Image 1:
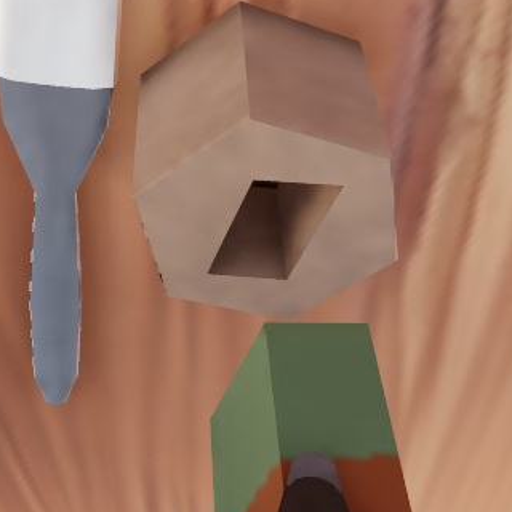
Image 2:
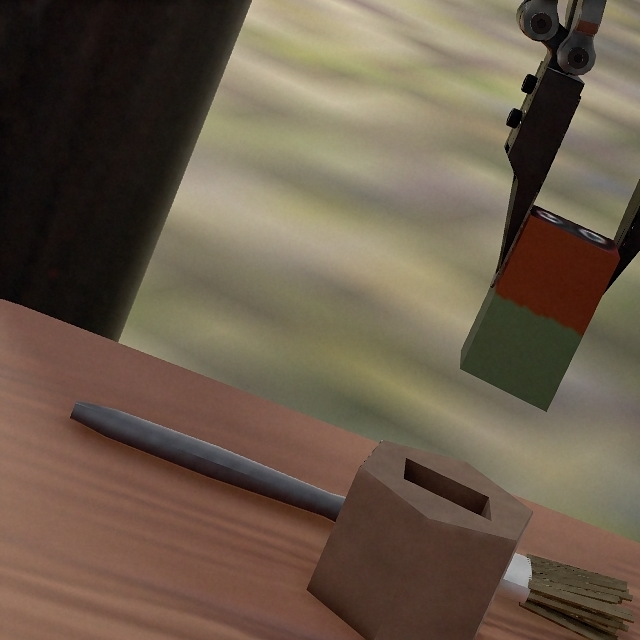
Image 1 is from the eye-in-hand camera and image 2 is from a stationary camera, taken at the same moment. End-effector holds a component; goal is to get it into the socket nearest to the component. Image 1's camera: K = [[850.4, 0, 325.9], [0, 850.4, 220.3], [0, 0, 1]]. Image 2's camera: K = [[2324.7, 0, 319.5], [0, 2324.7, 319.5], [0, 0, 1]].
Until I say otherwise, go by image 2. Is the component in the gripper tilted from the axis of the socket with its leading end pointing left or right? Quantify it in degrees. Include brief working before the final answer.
Leading end at [503, 380]
30 mm back along its center line: [547, 286]
If it were straight, that would be at [545, 284]
The difference has a component of 1.8 px right
At about 3.68 px/mm, that's 1.8 / 3.68 = 0.5 mm
Its back end leans asin(0.5 / 30) = 1° that way, so its leading end points left
So: left, 1°

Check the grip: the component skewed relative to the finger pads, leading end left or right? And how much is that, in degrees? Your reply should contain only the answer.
0°

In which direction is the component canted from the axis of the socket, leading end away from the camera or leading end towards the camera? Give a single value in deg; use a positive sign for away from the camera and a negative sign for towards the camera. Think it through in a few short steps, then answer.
Leading end at [503, 380]
30 mm back along its center line: [547, 286]
If it were straight, that would be at [545, 284]
The difference has a component of 0.4 px towards the camera
At about 0.93 px/mm, that's 0.4 / 0.93 = 0.4 mm
Its back end leans asin(0.4 / 30) = 1° that way, so its leading end points away from the camera
So: 1

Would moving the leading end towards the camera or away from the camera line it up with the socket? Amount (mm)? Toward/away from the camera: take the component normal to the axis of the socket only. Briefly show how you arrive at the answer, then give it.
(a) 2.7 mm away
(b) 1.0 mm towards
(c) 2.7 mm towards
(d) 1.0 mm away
Image 2: leading end at [503, 380], socket at [448, 489]
Image 1: leading end at [285, 372], socket at [273, 231]
Let g be the gap along the axis, d the offset away from image 2's camera, and s the offset to the right in image 2
s ≈ 1.7 mm
In image 2 it looks 33.5 mm out along the axis: 0.94 g + 0.35 d = 33.5
In image 1 it looks -0.3 mm across the axis (right is positive): -0.92 d + 0.38 s = -0.3
Solving: g = 35.3 mm, d = 1.0 mm
So: b
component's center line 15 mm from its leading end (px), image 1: [295, 452]
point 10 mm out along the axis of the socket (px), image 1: [276, 268]
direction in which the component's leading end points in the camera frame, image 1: [-0.13, -0.67, 0.73]
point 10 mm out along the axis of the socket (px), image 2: [461, 458]
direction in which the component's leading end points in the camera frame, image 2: [-0.38, 0.87, 0.32]
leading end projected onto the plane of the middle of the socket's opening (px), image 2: [454, 490]
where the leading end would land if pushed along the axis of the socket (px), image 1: [270, 224]

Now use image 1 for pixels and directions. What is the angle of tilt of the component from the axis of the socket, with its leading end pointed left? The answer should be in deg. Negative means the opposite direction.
1
